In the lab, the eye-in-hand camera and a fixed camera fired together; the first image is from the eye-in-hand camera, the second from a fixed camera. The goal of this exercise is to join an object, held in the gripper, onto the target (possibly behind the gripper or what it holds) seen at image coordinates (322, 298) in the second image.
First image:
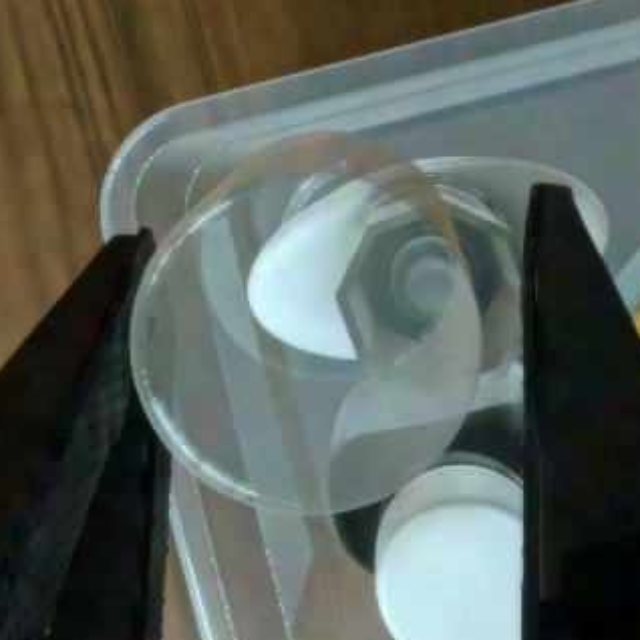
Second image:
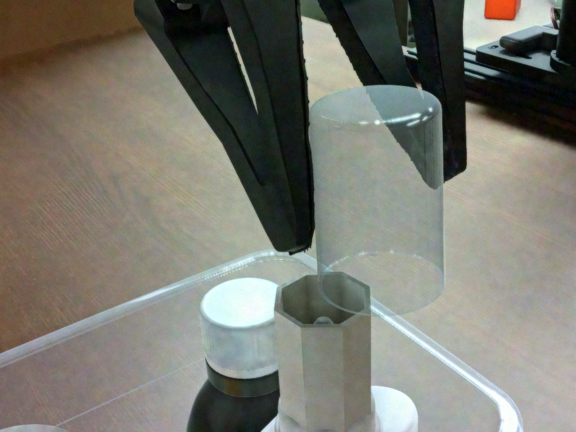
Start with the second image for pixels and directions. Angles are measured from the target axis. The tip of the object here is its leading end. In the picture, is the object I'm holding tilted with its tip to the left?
No
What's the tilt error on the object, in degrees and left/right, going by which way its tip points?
2.2° right
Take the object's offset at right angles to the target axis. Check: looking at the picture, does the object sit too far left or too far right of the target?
Too far right
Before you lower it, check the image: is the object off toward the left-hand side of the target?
No
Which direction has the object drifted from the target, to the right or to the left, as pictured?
It has drifted to the right.
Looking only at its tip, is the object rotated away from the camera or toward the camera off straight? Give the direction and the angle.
Toward the camera, 3.4°
